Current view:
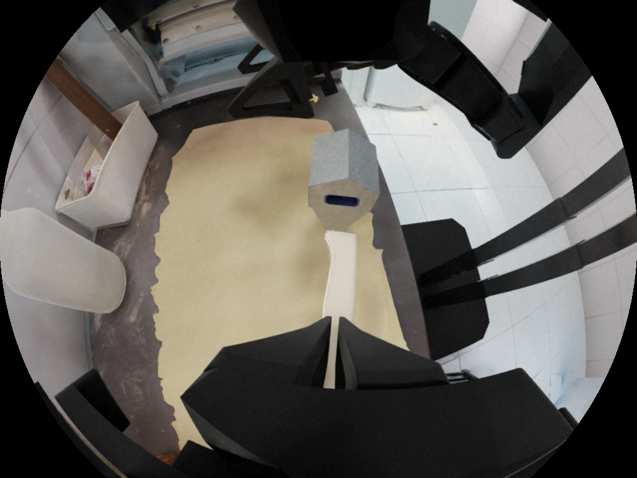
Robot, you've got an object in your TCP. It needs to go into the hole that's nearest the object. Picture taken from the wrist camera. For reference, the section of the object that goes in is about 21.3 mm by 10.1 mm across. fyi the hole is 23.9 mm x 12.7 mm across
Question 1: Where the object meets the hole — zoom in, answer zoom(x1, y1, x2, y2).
zoom(280, 150, 480, 350)
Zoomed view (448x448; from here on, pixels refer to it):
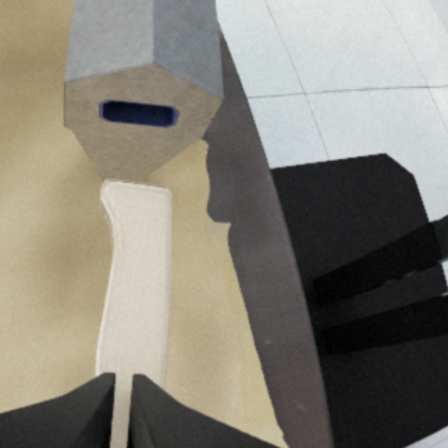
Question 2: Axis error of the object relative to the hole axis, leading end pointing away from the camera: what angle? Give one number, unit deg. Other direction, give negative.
+7
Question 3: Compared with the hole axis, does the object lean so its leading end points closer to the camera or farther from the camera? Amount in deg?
7° farther
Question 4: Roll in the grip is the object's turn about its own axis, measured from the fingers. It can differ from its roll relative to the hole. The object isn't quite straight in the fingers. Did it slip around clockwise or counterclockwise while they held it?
It slipped around clockwise, 10 degrees.
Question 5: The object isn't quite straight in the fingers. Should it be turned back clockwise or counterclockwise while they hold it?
It should be turned back counterclockwise, 10 degrees.
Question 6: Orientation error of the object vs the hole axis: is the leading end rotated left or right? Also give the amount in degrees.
0°
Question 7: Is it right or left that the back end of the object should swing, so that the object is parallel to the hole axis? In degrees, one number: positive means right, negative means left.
0
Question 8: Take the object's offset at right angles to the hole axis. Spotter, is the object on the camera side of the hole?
Yes
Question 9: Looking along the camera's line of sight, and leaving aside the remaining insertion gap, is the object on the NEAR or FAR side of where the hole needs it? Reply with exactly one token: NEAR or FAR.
NEAR
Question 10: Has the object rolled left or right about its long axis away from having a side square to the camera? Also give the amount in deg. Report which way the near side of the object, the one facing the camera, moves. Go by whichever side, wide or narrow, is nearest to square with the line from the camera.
9° right
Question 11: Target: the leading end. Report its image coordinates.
[136, 186]
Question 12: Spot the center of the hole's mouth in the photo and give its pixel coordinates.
[138, 114]
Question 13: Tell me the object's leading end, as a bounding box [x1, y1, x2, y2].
[103, 176, 169, 196]
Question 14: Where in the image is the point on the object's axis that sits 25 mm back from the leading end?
[131, 267]
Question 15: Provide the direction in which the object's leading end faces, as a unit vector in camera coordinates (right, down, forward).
[0.09, -0.89, 0.45]
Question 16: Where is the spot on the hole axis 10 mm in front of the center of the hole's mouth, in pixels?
[137, 141]
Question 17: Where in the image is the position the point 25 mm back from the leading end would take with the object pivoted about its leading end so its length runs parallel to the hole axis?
[132, 270]
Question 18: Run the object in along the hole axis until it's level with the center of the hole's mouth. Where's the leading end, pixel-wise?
[139, 108]
